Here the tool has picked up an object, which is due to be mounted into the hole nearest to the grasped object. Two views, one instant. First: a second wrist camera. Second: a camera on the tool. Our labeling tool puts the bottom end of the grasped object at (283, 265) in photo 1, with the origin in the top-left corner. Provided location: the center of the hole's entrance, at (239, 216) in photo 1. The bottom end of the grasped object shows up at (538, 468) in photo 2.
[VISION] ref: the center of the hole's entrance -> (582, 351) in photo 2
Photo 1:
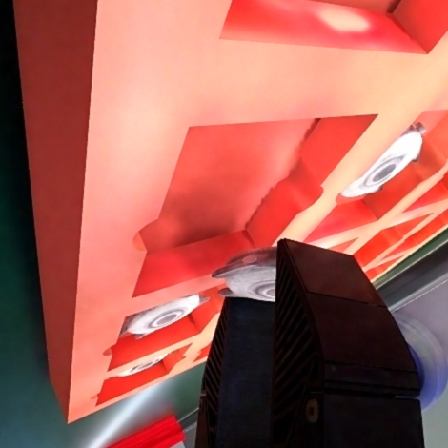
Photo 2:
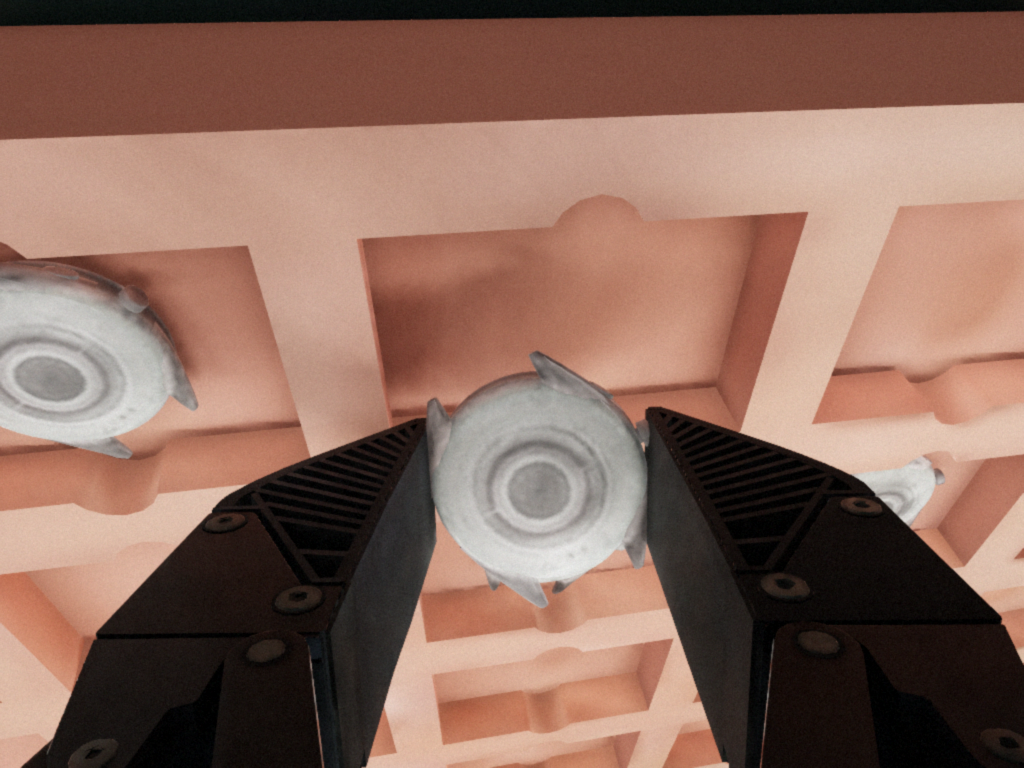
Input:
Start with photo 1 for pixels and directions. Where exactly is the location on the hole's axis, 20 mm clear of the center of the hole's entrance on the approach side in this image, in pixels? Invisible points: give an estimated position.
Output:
(267, 268)
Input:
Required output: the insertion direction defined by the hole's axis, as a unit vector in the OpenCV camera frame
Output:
[-0.46, -0.84, 0.29]
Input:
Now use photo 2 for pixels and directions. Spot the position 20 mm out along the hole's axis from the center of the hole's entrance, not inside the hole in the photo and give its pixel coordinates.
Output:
(608, 421)
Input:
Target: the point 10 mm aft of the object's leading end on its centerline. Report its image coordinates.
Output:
(538, 490)
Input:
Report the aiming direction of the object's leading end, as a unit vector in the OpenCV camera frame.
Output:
[0.02, -0.29, 0.96]
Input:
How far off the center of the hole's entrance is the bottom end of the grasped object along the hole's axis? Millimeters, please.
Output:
16.6 mm
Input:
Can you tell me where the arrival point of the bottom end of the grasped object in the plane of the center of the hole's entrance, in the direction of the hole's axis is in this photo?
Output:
(522, 410)
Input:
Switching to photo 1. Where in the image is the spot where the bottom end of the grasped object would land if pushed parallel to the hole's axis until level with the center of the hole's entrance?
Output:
(262, 228)
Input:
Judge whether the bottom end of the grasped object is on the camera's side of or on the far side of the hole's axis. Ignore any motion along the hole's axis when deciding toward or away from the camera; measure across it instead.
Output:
far side
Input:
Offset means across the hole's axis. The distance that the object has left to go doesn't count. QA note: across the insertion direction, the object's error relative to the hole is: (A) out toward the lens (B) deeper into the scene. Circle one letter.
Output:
B
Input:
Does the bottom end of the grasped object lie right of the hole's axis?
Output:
yes
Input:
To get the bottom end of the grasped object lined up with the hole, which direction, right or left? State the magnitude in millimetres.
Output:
5.0 mm left
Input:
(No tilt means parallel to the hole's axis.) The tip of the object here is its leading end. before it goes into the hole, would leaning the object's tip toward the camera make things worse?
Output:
no
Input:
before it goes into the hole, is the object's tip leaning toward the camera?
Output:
no
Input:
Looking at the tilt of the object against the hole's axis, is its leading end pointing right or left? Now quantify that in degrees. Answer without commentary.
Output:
28.0 degrees right
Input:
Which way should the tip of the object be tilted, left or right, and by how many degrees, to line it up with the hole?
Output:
Left, 28.0 degrees
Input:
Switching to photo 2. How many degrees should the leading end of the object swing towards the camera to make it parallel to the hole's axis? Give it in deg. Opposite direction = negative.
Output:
28.7
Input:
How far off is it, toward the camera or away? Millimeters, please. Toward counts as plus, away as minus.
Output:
-11.4 mm
